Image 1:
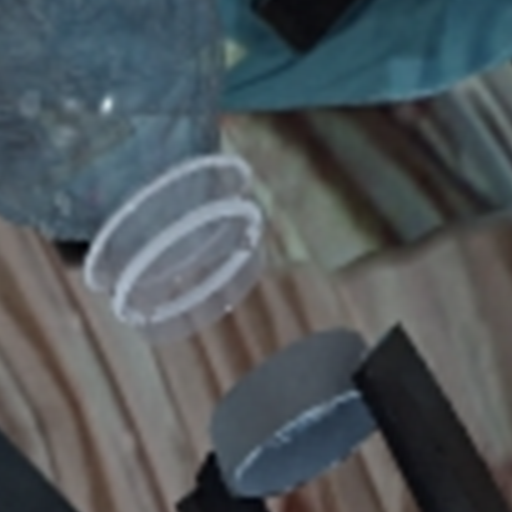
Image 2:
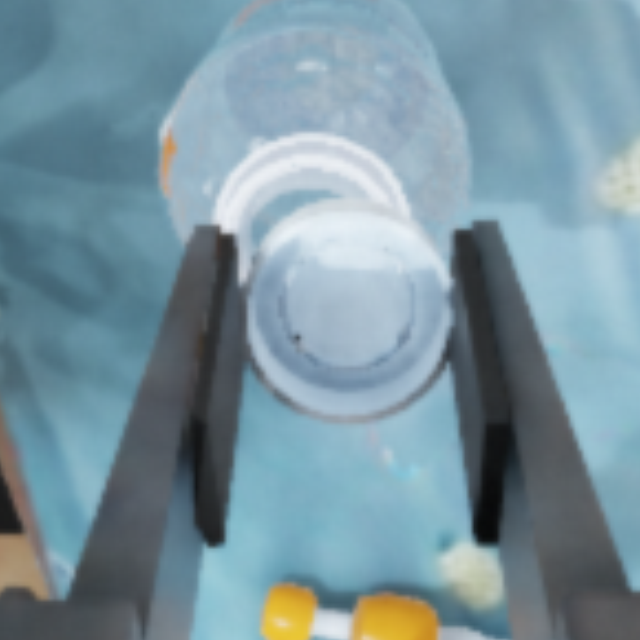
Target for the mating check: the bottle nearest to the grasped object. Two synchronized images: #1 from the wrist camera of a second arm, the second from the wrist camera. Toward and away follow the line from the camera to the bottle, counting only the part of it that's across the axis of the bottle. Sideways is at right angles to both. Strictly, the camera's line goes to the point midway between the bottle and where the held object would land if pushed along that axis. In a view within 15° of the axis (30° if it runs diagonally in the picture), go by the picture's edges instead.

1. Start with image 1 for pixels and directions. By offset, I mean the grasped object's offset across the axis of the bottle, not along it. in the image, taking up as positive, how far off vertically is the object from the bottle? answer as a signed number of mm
+6.6 mm

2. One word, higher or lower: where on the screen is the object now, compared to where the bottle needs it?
higher

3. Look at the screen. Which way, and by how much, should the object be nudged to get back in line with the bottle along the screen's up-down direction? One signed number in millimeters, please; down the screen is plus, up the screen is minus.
+6.6 mm

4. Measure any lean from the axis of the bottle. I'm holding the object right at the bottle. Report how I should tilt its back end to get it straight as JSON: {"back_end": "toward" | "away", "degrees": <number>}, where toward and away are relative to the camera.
{"back_end": "away", "degrees": 5}
